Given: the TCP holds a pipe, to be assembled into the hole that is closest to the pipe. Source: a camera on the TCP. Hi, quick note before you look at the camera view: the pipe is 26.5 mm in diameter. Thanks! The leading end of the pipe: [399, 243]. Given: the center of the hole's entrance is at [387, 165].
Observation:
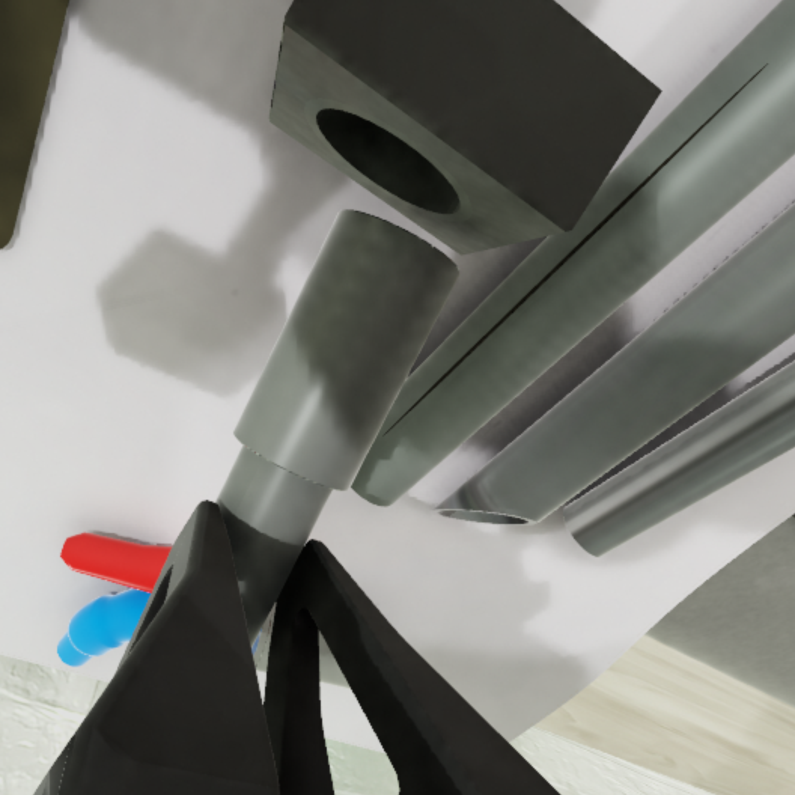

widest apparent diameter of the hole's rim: 171 px
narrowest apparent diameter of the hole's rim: 51 px
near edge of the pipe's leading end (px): [409, 231]
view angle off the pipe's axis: 78.5°
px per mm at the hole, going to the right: 5.5
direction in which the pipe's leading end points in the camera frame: [0.45, -0.88, -0.15]
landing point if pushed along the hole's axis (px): [425, 200]
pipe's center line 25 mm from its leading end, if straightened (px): [332, 354]

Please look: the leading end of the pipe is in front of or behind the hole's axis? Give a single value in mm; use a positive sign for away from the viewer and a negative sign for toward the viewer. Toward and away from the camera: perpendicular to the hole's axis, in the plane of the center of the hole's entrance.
+6

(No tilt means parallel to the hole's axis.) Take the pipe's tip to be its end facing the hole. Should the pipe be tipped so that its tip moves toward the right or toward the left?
Its tip should move toward the right.

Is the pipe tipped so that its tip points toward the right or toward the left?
Its tip points toward the left.

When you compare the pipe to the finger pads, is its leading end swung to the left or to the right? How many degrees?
0.8° right
